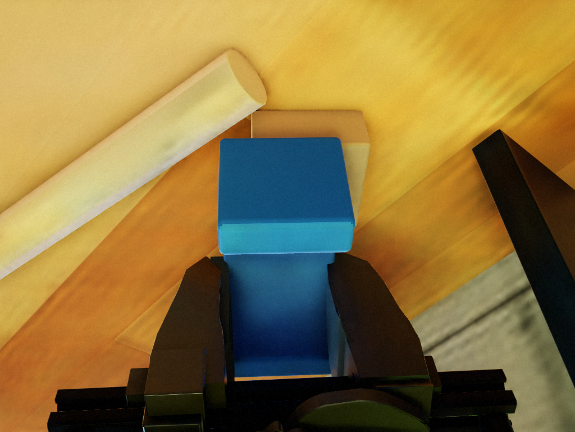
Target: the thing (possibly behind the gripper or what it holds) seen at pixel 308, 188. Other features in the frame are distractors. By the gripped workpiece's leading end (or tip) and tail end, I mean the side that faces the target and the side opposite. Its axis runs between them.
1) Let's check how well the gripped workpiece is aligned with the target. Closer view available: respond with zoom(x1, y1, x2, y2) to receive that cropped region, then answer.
zoom(140, 130, 410, 400)
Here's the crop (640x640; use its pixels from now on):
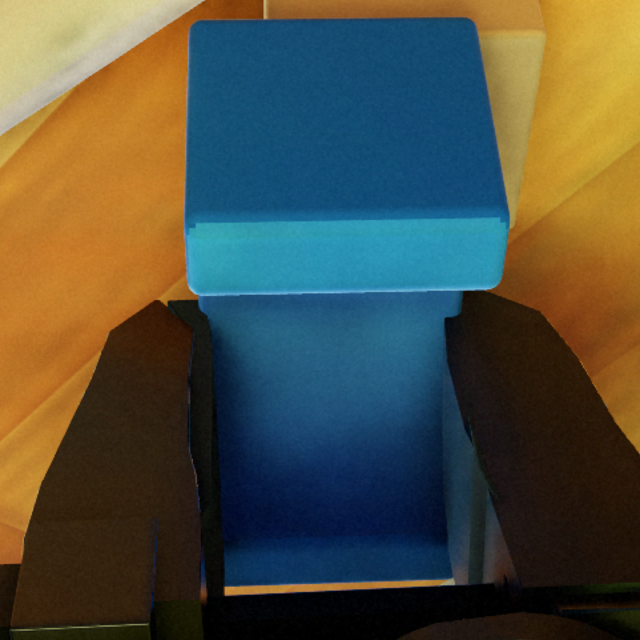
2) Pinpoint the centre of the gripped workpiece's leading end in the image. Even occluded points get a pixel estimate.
(327,220)
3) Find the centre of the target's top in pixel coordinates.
(399,138)
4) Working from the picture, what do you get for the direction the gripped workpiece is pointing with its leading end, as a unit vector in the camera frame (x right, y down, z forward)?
[-0.06, -0.71, 0.70]
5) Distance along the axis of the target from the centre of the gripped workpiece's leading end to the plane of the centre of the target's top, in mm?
1.7 mm
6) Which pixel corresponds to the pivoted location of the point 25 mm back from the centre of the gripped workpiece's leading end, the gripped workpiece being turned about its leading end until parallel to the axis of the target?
(339,394)
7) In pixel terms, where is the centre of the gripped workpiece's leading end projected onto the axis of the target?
(400,149)
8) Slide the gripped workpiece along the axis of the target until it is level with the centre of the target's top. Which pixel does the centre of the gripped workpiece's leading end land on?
(326,210)
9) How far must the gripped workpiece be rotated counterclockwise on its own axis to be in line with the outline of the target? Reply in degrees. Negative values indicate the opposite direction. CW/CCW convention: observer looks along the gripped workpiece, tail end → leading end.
0
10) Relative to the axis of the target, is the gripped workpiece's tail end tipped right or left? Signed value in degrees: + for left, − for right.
0
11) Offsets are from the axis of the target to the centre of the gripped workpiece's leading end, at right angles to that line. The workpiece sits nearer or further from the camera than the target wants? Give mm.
Further, 9.9 mm.
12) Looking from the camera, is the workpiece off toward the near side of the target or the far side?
Far side
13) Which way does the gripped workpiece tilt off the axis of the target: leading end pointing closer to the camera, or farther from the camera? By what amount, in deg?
0°
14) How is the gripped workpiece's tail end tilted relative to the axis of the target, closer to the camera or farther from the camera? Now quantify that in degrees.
0°
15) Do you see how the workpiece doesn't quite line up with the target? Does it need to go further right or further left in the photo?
It needs to go further right.
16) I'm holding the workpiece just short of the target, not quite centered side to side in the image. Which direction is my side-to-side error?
Leftward.
